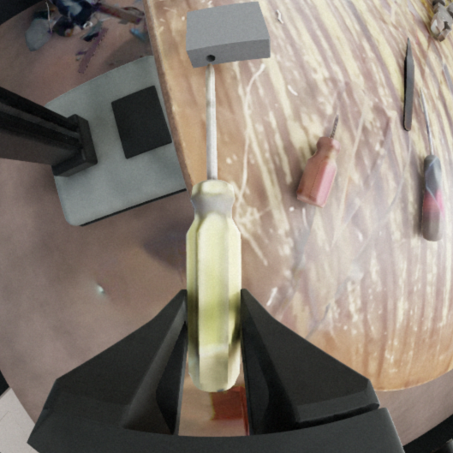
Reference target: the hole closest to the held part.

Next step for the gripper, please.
Swing the held part's tail end 4° towards the camera, pivoting on its leading end. Move the held part 0.6 mm right and 1.7 mm away from the camera. Then push it straight in.

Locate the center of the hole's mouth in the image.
[210, 58]

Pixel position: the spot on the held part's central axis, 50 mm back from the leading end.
[211, 143]

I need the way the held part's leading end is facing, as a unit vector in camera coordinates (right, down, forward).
[-0.01, -0.99, 0.12]

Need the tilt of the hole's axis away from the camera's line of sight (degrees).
43°

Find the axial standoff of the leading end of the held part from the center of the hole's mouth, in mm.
6.6 mm

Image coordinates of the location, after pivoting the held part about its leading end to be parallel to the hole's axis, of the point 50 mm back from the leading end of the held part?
[213, 139]

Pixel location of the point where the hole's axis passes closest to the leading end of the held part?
[210, 65]

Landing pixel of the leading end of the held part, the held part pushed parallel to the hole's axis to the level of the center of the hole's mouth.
[209, 56]
